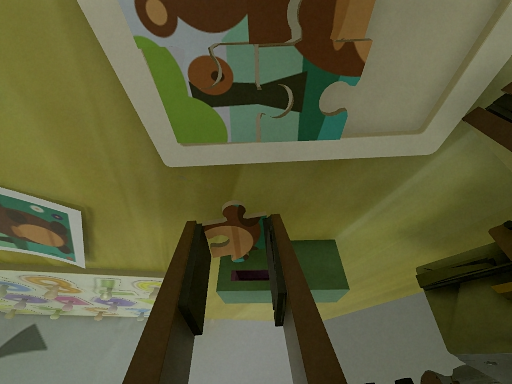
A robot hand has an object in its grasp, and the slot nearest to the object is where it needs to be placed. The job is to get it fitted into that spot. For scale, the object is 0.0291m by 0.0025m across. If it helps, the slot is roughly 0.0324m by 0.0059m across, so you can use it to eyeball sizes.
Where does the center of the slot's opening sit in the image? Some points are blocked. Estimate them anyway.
(260, 275)
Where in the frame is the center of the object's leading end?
(240, 259)
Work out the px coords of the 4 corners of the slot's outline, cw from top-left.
(235, 270), (285, 270), (286, 279), (235, 280)
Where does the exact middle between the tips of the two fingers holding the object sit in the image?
(236, 238)
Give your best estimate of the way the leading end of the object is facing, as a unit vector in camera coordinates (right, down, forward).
[0.01, 0.72, 0.69]
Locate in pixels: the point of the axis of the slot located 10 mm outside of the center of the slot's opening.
(259, 269)
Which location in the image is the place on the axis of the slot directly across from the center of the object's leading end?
(259, 265)
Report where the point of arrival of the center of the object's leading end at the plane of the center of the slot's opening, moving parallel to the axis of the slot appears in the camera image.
(243, 270)
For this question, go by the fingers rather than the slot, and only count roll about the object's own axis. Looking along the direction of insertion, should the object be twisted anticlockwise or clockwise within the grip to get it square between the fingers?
clockwise
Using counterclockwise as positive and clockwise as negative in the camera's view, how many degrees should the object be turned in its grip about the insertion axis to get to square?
-6°
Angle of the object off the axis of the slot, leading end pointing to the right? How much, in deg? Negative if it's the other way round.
-4
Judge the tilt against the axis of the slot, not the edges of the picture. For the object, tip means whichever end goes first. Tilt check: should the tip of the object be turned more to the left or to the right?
right
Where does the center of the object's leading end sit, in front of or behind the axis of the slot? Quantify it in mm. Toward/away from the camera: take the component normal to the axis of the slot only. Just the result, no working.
behind, 5.7 mm
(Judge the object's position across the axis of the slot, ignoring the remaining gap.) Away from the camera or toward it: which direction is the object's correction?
Toward the camera.
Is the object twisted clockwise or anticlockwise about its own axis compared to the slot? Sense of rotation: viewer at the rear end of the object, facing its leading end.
anticlockwise
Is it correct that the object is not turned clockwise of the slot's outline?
Yes
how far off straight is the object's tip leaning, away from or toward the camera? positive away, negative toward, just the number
-4°
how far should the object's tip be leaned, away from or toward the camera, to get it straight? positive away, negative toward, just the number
+4°
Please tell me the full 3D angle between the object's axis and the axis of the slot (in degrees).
5°
